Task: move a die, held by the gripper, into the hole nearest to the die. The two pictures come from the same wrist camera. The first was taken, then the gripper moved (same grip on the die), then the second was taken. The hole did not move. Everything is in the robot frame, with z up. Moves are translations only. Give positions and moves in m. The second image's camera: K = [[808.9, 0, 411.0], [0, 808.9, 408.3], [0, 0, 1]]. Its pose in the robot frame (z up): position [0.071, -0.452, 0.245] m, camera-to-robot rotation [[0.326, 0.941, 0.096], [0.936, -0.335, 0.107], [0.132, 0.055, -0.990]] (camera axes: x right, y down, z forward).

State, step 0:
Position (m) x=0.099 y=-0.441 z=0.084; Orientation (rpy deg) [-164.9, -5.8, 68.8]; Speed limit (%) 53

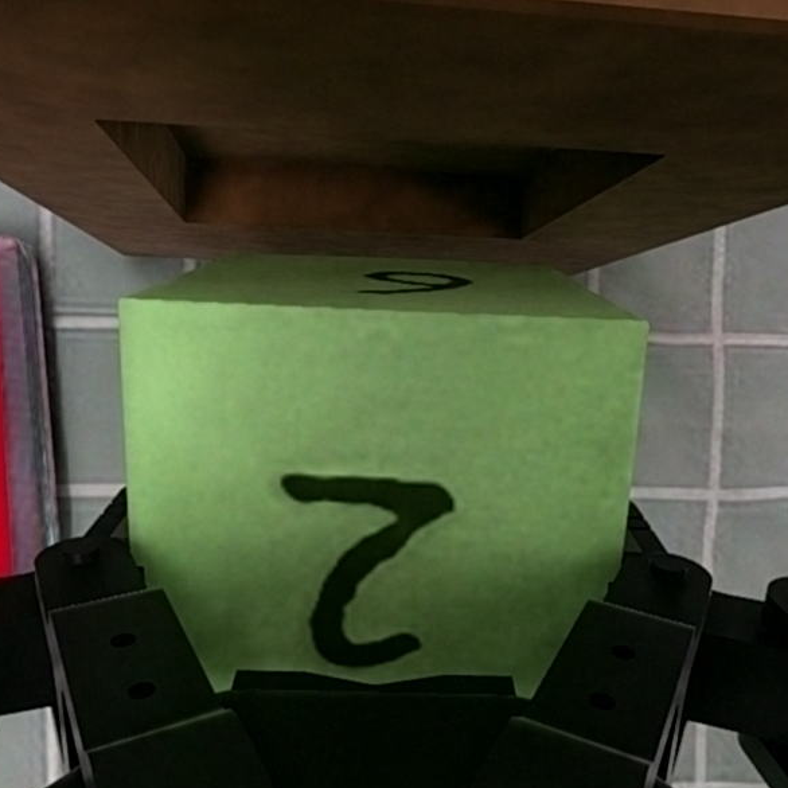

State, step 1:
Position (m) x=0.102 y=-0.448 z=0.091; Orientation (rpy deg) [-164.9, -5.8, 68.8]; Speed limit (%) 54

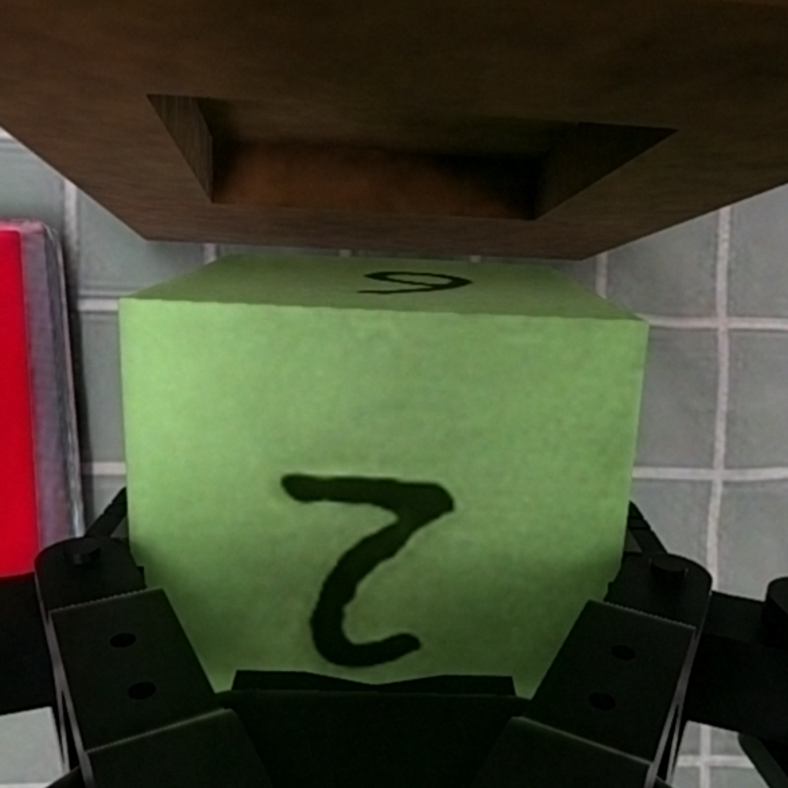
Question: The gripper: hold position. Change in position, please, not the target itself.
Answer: x=0.000 y=0.000 z=0.000
